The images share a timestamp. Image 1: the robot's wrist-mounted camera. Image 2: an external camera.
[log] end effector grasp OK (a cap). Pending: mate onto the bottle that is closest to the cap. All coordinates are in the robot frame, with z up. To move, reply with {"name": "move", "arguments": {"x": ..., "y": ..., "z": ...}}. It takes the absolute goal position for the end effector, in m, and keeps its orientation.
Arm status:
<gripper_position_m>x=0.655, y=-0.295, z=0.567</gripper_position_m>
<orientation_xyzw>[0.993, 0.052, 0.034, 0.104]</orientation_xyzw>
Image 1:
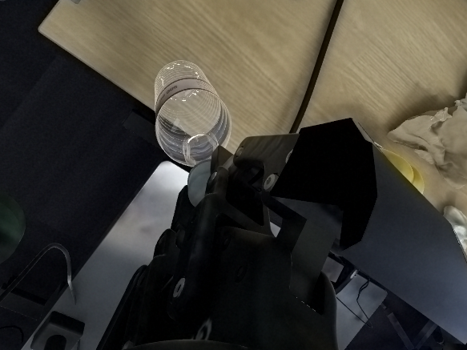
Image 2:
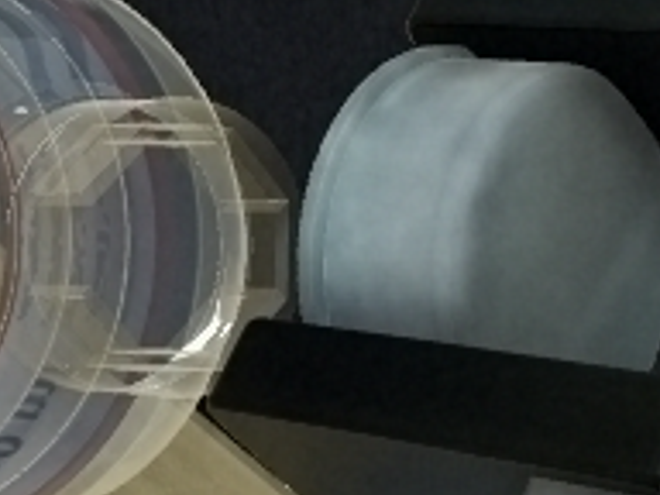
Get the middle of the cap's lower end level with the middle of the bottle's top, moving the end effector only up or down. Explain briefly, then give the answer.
Now at x=0.655, y=-0.295, z=0.567
Move by x=0.000, y=0.000, z=-0.033
x: 0.655 + 0.000 = 0.655
y: -0.295 + 0.000 = -0.295
z: 0.567 - 0.033 = 0.534
Answer: {"name": "move", "arguments": {"x": 0.655, "y": -0.295, "z": 0.534}}
